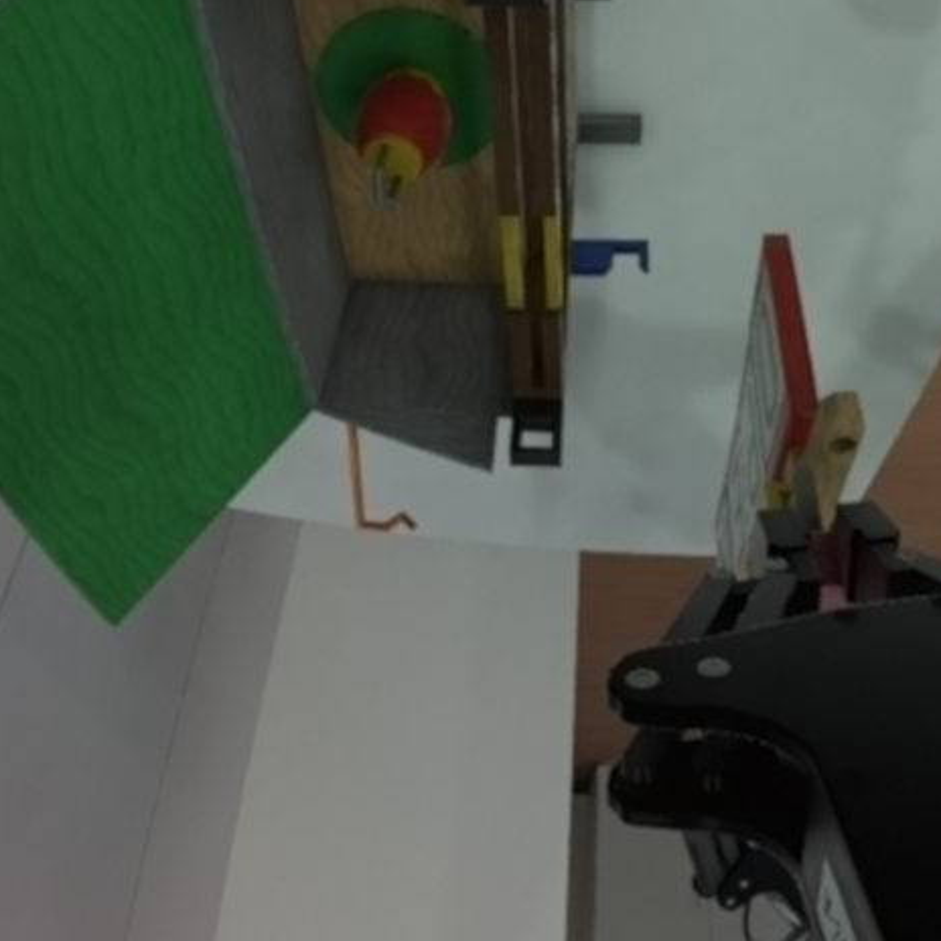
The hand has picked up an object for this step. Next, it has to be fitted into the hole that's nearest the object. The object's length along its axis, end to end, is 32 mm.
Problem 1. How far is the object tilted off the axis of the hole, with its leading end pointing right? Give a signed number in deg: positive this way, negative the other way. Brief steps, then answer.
Leading end at [800, 461]
20 mm back along its center line: [812, 545]
If it were straight, that would be at [811, 540]
The difference has a component of 0.2 px right
At about 4.82 px/mm, that's 0.2 / 4.82 = 0.0 mm
Its back end leans asin(0.0 / 20) = 0° that way
=> 0

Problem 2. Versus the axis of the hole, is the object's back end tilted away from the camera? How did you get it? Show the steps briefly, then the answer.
Leading end at [800, 461]
20 mm back along its center line: [812, 545]
If it were straight, that would be at [811, 540]
The difference has a component of 6.2 px away from the camera
At about 2.08 px/mm, that's 6.2 / 2.08 = 3.0 mm
Its back end leans asin(3.0 / 20) = 9° that way, so its leading end points toward the camera
=> yes

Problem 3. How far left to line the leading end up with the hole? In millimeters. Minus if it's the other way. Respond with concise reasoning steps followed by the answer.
Leading end at [800, 461], hole at [841, 445]
Gap along the axis ≈ 1.3 mm
Pushed straight in, it lands at [800, 456]
Its miss has a component of 42.2 px left
Scale that way ≈ 4.57 px/mm
Offset = 42.2 / 4.57 = 9.2 mm
=> -9.2

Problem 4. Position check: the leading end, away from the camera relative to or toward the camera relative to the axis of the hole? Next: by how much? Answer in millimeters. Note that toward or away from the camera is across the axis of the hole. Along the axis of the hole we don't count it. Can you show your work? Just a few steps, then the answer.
Leading end at [800, 461], hole at [841, 445]
Gap along the axis ≈ 1.3 mm
Pushed straight in, it lands at [800, 456]
Its miss has a component of 3.7 px away from the camera
Scale that way ≈ 2.36 px/mm
Offset = 3.7 / 2.36 = 1.6 mm
=> away, 1.6 mm
